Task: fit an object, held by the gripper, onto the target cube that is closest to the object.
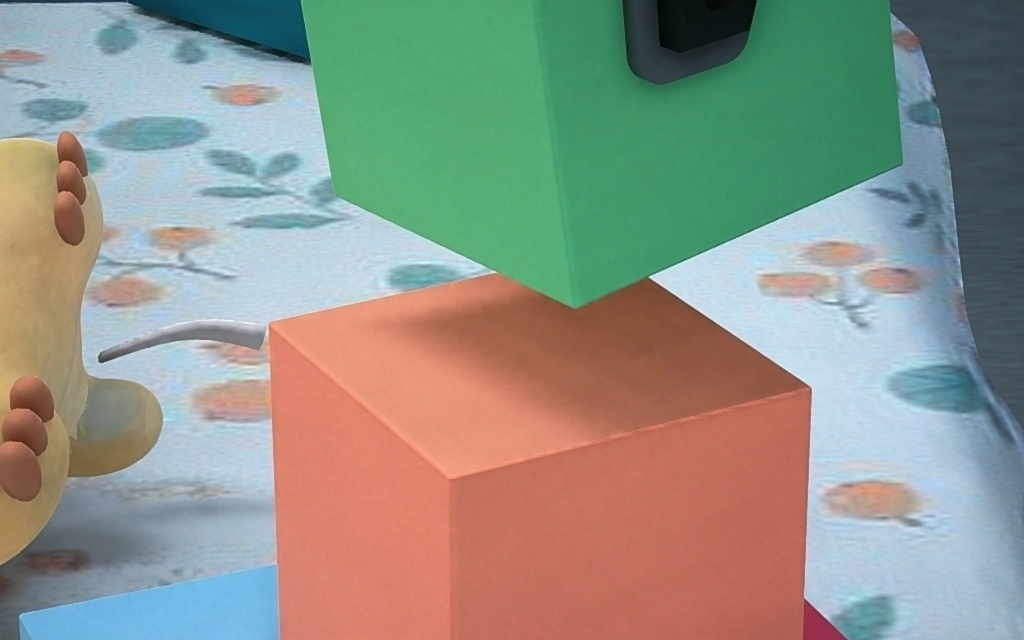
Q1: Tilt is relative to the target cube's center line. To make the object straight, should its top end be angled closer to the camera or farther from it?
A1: It should be angled farther from the camera.

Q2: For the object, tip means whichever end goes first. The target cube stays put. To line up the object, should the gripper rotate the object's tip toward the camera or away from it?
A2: Rotate the tip 1.8° toward the camera.

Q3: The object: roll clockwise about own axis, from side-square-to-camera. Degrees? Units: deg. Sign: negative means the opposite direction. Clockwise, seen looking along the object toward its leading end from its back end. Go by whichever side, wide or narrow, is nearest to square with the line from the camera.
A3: -34.4

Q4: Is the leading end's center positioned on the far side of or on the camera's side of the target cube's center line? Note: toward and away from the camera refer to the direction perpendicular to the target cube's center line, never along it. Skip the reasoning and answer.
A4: far side

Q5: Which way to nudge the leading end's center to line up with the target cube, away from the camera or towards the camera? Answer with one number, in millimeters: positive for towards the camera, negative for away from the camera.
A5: 5.3

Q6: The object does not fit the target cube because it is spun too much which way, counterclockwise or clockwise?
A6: counterclockwise

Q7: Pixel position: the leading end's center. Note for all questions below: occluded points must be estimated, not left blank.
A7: x=613, y=181

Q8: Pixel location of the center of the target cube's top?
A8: x=534, y=352

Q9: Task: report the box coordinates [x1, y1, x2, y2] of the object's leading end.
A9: [333, 70, 905, 310]

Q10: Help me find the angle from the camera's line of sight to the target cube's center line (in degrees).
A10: 65.3

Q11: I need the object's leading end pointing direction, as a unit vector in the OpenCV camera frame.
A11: [0.13, 0.89, 0.43]

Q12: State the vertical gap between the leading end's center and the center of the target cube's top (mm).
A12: 30.0

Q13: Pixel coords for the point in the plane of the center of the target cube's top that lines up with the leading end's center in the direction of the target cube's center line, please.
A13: x=611, y=340
